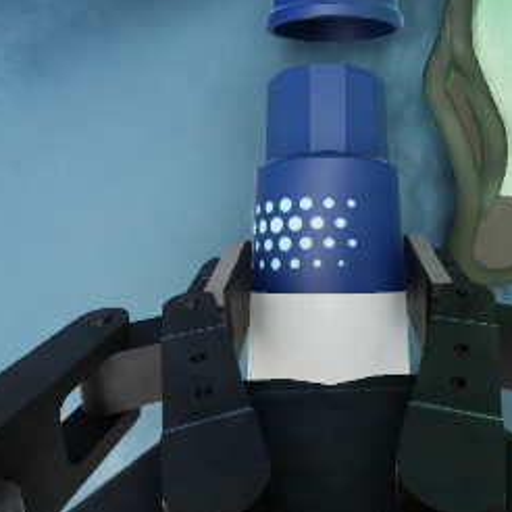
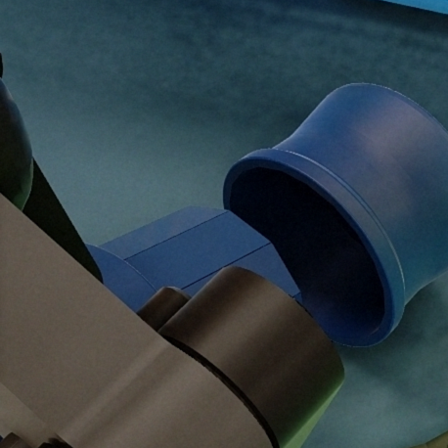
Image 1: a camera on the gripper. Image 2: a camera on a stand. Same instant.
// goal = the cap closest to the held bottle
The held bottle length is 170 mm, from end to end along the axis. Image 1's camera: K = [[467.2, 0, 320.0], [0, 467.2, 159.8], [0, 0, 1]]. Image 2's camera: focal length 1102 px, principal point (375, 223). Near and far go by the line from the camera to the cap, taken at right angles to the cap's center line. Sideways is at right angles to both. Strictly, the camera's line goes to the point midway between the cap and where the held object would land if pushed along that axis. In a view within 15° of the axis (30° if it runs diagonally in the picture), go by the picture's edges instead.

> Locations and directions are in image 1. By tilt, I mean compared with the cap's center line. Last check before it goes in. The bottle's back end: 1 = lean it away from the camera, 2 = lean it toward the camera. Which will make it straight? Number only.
1
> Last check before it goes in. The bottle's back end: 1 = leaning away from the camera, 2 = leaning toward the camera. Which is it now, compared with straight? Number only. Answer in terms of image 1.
2
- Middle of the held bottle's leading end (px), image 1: (326, 88)
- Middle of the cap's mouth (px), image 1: (334, 31)
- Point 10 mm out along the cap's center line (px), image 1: (334, 60)
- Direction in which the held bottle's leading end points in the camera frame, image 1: [0.00, -0.97, 0.24]
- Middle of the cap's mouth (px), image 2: (304, 256)
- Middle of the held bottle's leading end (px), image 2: (225, 304)
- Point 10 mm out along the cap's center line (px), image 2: (271, 284)
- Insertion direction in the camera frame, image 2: [0.63, -0.55, 0.55]
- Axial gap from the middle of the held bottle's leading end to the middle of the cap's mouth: 20 mm
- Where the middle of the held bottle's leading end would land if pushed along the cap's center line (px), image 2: (293, 247)
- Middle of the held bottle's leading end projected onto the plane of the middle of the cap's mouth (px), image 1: (325, 31)
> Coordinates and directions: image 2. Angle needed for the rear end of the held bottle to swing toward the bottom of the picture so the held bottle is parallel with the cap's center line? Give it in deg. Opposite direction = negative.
8
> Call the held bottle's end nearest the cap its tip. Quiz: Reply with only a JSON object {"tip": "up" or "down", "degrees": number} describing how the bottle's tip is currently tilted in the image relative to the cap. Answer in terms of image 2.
{"tip": "down", "degrees": 8}
